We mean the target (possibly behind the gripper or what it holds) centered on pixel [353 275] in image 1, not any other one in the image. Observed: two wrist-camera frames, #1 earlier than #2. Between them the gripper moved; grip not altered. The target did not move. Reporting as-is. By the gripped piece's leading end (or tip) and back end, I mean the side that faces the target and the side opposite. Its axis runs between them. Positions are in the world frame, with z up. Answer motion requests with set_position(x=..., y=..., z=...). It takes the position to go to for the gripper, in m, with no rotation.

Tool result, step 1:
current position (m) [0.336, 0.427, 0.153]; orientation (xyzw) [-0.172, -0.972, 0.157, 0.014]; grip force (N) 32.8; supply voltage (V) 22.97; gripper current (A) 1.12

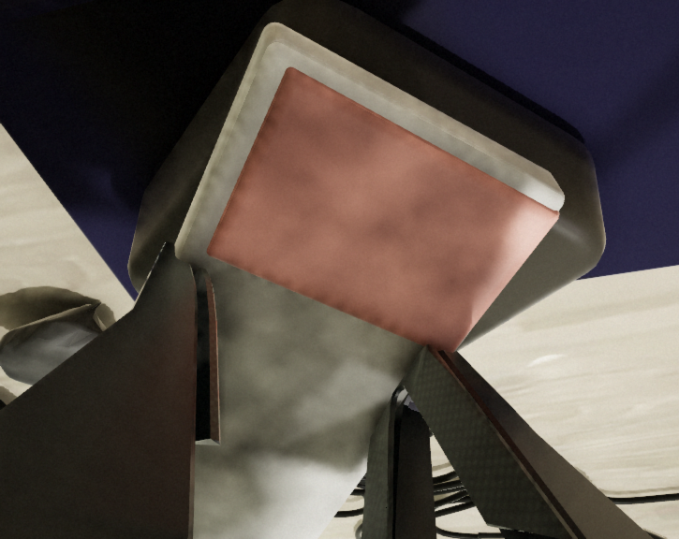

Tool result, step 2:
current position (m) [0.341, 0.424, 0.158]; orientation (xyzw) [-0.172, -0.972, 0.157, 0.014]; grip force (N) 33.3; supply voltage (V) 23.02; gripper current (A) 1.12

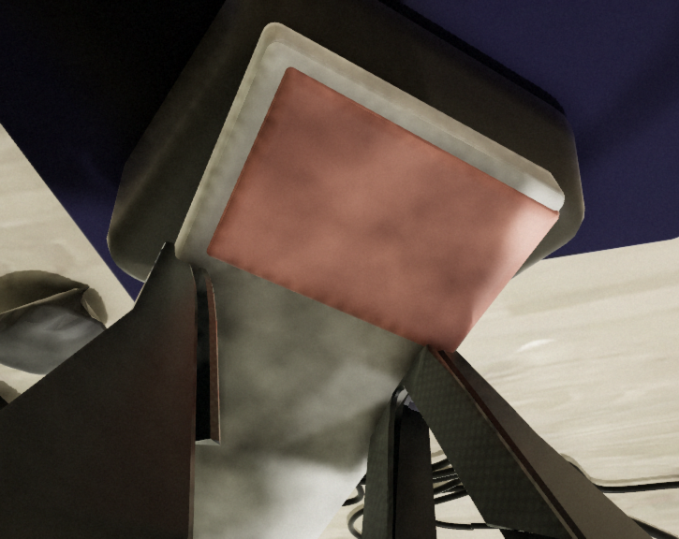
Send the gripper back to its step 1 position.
set_position(x=0.336, y=0.427, z=0.153)

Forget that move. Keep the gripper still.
set_position(x=0.341, y=0.424, z=0.158)
